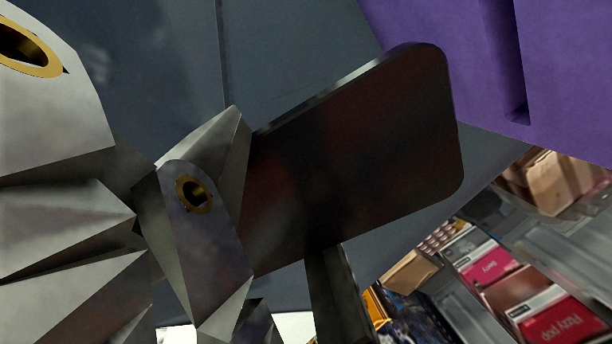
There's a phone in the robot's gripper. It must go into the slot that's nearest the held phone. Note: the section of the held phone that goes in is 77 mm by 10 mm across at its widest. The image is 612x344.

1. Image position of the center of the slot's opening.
(504, 54)

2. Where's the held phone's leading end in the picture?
(451, 124)

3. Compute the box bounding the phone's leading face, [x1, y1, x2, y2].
[431, 45, 466, 182]

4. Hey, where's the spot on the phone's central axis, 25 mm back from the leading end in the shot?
(393, 152)

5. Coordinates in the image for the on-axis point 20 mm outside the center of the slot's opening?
(461, 91)

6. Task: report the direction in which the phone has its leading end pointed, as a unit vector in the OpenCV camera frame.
[0.87, -0.45, -0.21]

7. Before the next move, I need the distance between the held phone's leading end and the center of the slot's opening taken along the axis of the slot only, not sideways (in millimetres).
32

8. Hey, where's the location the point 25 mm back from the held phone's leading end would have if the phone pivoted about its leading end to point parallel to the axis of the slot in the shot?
(403, 164)

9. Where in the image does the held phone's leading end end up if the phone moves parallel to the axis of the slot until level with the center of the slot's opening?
(520, 67)

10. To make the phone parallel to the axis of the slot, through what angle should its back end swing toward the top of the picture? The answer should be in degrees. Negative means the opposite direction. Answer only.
-15

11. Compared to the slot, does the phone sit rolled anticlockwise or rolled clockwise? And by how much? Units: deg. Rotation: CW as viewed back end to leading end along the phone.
1° anticlockwise
